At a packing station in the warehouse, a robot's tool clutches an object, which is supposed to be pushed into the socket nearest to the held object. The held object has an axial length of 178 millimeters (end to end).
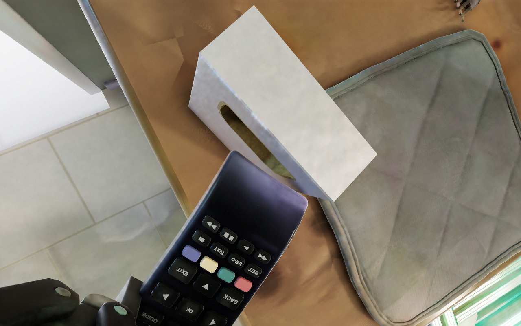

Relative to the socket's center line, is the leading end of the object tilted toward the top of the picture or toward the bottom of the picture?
up

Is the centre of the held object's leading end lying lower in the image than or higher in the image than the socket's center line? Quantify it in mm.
16.3 mm lower

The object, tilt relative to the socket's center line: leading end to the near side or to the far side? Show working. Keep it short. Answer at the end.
If it were straight, the object would be seen about 80° from end-on
It's seen about 91° from end-on
Its tail end leans 91 - 80 = 11° to the far side, so its leading end points to the near side
Answer: near side
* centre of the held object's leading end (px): x=271, y=173
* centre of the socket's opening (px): x=252, y=142
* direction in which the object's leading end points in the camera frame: [0.57, -0.82, 0.00]
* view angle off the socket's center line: 78°
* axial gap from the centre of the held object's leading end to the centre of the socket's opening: 4.5 mm
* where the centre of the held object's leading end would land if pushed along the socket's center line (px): x=277, y=166
